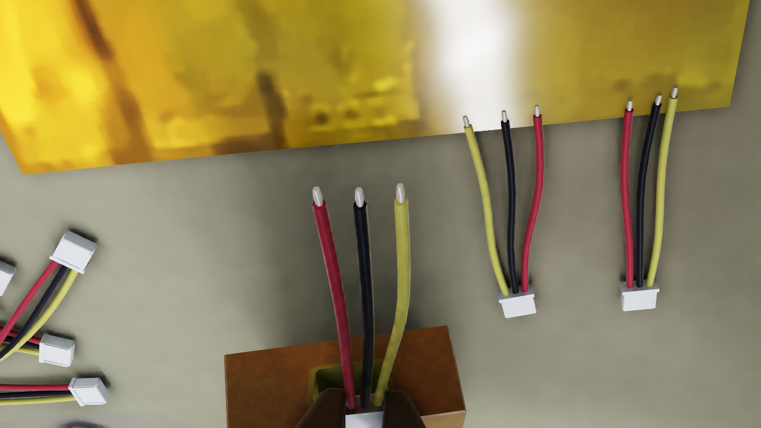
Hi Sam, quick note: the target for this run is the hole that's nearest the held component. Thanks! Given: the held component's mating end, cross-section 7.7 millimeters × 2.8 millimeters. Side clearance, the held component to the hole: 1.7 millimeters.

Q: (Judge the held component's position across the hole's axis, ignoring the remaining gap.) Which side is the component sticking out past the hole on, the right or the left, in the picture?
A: right

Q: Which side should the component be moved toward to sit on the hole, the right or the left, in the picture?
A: left

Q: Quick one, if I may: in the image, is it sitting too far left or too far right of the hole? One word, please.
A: right

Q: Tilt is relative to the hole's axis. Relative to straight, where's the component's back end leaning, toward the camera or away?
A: It's leaning away from the camera.

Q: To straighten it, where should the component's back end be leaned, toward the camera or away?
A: It should be leaned toward the camera.

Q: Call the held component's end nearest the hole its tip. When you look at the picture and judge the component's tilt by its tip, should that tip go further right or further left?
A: The tip should go further right.

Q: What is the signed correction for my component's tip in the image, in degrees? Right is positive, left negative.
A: 4°

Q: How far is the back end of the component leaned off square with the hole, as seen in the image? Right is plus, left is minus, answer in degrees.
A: 4°

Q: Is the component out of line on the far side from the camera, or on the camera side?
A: On the camera side, 5.9 mm.
